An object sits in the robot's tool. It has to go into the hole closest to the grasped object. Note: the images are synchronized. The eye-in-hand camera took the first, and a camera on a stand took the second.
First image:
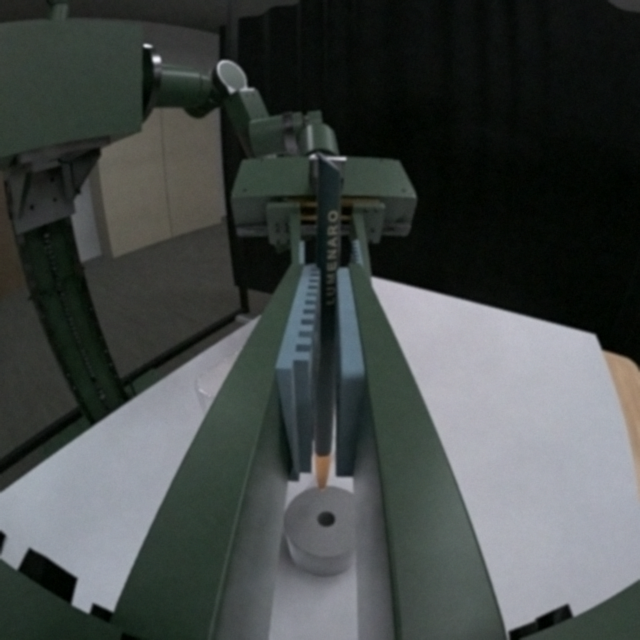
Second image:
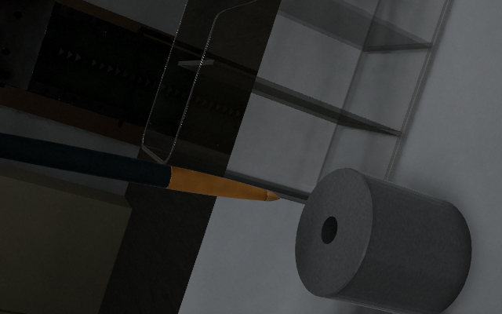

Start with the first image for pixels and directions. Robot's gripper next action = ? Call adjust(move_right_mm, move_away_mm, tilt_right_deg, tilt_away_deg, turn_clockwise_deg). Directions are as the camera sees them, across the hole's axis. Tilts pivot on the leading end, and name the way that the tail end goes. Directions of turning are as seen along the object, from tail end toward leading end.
adjust(2.7, -7.8, -1, 6, 0)
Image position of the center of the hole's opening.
[326, 519]
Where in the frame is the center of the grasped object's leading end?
[321, 491]
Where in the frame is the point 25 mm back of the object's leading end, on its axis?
[322, 469]
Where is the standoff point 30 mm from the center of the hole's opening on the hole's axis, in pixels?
[327, 493]
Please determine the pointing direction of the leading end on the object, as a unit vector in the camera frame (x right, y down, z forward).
[-0.01, 0.82, 0.57]
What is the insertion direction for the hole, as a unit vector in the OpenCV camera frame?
[0.00, 0.87, 0.49]
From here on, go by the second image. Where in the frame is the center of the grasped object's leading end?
[280, 198]
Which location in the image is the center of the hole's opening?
[329, 230]
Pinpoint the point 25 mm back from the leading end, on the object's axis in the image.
[216, 186]
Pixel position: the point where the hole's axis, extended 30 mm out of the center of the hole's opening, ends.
[255, 209]
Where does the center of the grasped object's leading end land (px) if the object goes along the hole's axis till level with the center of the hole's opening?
[325, 211]
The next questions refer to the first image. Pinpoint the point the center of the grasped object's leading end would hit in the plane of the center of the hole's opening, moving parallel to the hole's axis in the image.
[321, 507]
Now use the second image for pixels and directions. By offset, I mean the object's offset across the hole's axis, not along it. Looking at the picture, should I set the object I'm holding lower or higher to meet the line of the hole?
lower
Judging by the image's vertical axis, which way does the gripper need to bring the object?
Down
